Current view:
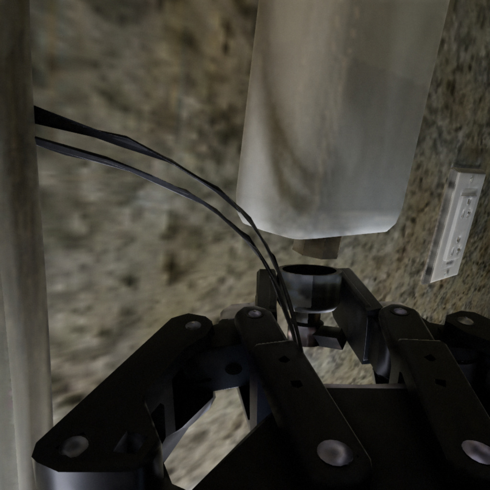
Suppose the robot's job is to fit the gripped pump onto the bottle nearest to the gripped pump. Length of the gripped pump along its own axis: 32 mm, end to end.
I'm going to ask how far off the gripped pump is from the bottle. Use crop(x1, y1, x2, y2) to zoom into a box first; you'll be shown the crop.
crop(250, 230, 400, 380)
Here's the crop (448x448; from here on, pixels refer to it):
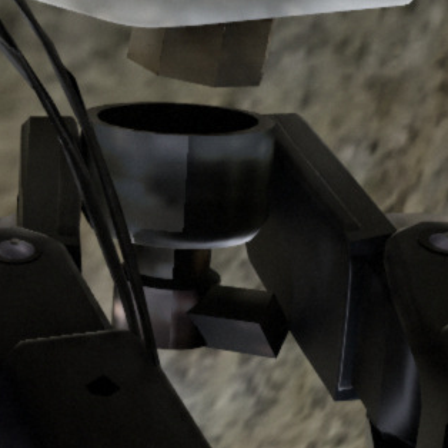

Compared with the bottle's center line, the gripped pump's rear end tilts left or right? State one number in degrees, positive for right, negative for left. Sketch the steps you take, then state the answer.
Leading end at [177, 113]
30 mm back along its center line: [163, 328]
If it were straight, that would be at [140, 316]
The difference has a component of 24.9 px right
At about 7.35 px/mm, that's 24.9 / 7.35 = 3.4 mm
Its rear end leans asin(3.4 / 30) = 7° that way, so its leading end points left
Answer: +7

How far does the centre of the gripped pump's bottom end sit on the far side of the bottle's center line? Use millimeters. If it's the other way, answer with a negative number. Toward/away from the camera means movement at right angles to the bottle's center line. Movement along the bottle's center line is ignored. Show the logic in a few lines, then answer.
Leading end at [177, 113], bottle at [196, 65]
Gap along the axis ≈ 3.9 mm
Pushed straight on, it lands at [182, 85]
Its miss has a component of 22.7 px closer to the camera
Scale that way ≈ 1.95 px/mm
Offset = 22.7 / 1.95 = 11.6 mm
Answer: -11.6

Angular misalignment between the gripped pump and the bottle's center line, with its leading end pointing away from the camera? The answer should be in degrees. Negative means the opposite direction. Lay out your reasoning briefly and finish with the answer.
Leading end at [177, 113]
30 mm back along its center line: [163, 328]
If it were straight, that would be at [140, 316]
The difference has a component of 9.2 px closer to the camera
At about 3.37 px/mm, that's 9.2 / 3.37 = 2.7 mm
Its rear end leans asin(2.7 / 30) = 5° that way, so its leading end points farther from the camera
Answer: +5
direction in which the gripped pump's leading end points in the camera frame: [0.04, -0.99, -0.16]
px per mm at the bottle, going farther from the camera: 1.8
